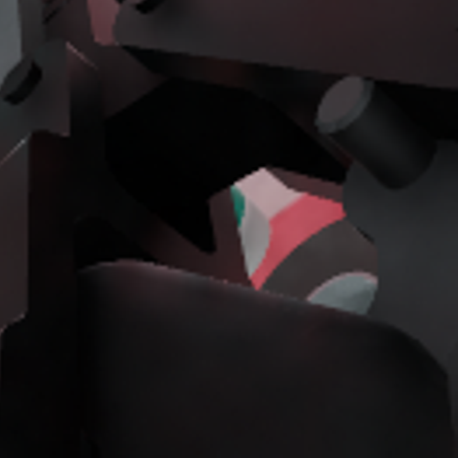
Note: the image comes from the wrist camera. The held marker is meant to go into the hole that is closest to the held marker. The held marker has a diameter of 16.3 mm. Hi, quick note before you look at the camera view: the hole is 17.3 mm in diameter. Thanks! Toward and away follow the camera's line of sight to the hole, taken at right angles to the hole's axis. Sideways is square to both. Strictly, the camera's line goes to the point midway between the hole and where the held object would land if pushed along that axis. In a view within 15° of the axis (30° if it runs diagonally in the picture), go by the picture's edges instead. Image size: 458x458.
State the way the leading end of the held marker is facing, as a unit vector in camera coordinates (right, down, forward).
[0.70, 0.56, 0.45]
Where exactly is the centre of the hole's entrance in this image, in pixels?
(336, 326)
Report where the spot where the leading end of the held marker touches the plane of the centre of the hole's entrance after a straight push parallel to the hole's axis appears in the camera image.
(323, 328)
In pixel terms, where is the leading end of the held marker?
(235, 256)
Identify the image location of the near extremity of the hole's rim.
(366, 350)
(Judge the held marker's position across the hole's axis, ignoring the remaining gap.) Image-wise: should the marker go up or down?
Up
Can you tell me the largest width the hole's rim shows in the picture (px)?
114
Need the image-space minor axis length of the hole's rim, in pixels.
75
